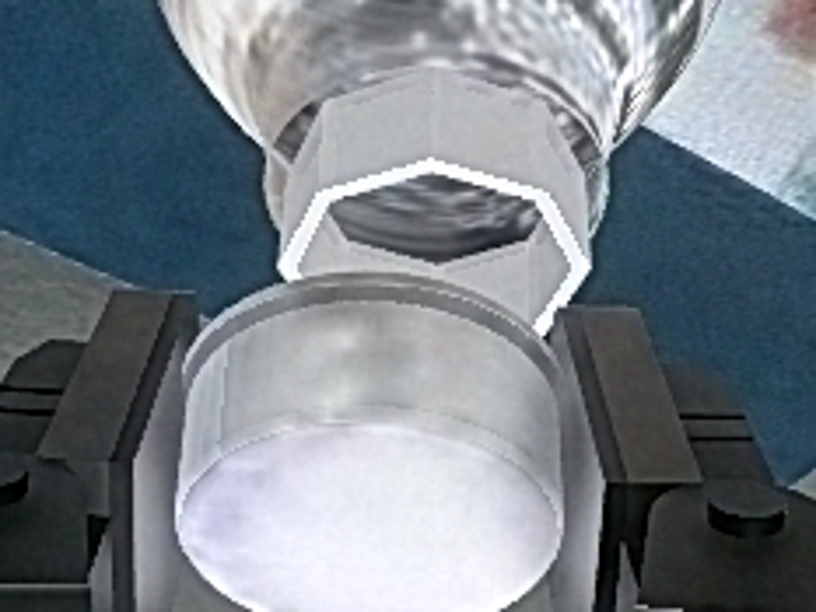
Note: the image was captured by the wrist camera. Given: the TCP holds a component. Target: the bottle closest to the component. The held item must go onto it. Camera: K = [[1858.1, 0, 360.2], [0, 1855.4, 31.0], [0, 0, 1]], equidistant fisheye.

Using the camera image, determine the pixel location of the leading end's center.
(372, 400)
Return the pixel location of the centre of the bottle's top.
(434, 269)
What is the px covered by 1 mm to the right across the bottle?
12.1
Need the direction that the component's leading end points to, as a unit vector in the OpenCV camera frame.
[0.03, -0.64, 0.77]
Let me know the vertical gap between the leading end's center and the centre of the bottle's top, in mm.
10.2 mm
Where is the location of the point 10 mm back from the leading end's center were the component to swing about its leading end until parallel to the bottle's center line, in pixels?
(368, 501)
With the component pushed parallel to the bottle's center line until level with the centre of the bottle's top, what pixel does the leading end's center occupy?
(376, 305)
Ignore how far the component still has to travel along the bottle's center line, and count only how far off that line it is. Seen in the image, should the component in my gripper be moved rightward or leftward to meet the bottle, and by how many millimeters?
Rightward, 4.7 mm
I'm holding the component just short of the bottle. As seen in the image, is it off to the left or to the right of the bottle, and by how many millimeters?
To the left, 4.7 mm
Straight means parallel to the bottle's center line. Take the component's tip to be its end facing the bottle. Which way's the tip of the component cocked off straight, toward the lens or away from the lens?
Away
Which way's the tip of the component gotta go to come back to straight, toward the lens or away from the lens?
Toward
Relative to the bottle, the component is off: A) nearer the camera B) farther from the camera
B
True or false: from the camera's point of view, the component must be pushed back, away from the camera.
False
